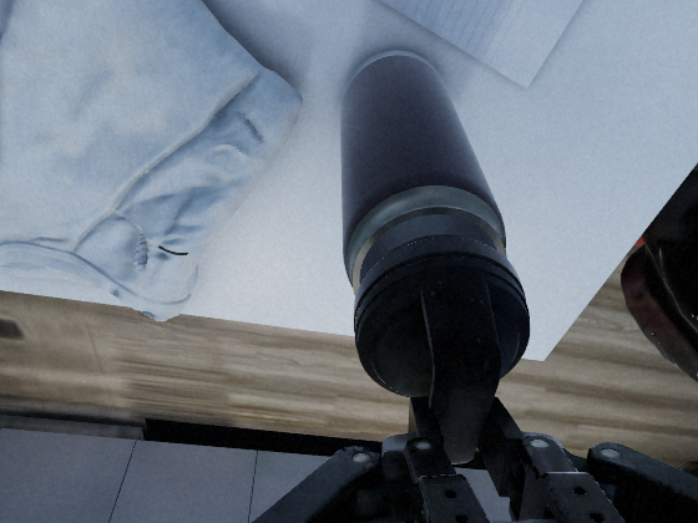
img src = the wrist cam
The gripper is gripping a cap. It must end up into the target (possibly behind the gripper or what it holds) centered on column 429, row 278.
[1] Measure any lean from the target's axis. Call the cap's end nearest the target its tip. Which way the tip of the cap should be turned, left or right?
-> It should be turned to the left.
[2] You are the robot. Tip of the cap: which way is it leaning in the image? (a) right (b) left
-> a
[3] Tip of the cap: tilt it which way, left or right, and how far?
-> 1.6° to the left
